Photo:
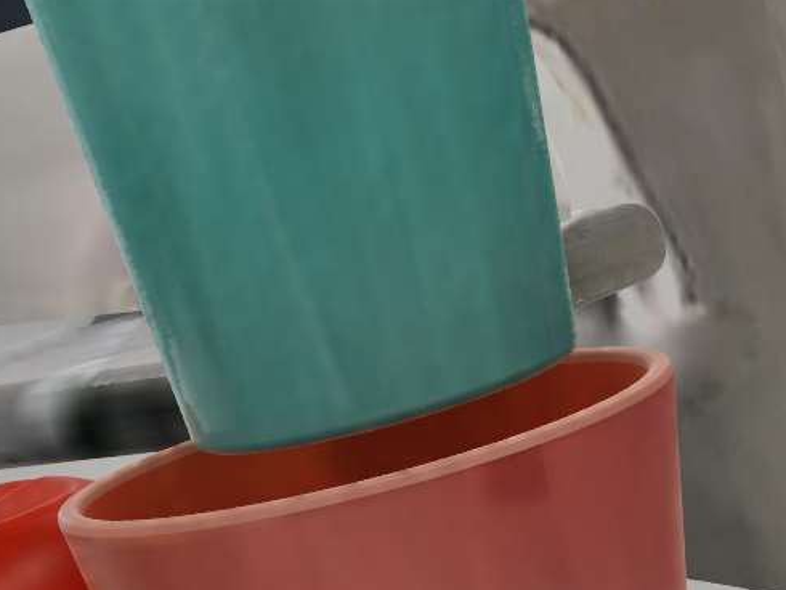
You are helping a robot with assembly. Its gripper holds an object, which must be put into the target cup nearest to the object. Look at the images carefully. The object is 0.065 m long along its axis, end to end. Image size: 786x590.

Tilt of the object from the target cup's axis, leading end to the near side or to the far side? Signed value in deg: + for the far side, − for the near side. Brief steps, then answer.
If it were straight, the object would be seen about 82° from end-on
It's seen about 82° from end-on
Its top leans 82 - 82 = 0°
So: 0
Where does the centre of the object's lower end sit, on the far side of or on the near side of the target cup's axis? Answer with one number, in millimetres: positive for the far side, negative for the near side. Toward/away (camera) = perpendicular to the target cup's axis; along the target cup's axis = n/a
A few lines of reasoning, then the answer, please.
Leading end at (387, 399), target cup at (361, 431)
Gap along the axis ≈ 2.0 mm
Pushed straight in, it lands at (392, 420)
Its miss has a component of 2.9 px to the far side
Scale that way ≈ 1.57 px/mm
Offset = 2.9 / 1.57 = 1.8 mm
So: 1.8
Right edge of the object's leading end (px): (581, 346)
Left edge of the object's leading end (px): (194, 451)
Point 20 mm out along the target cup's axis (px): (307, 220)
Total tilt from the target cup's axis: 1 degree
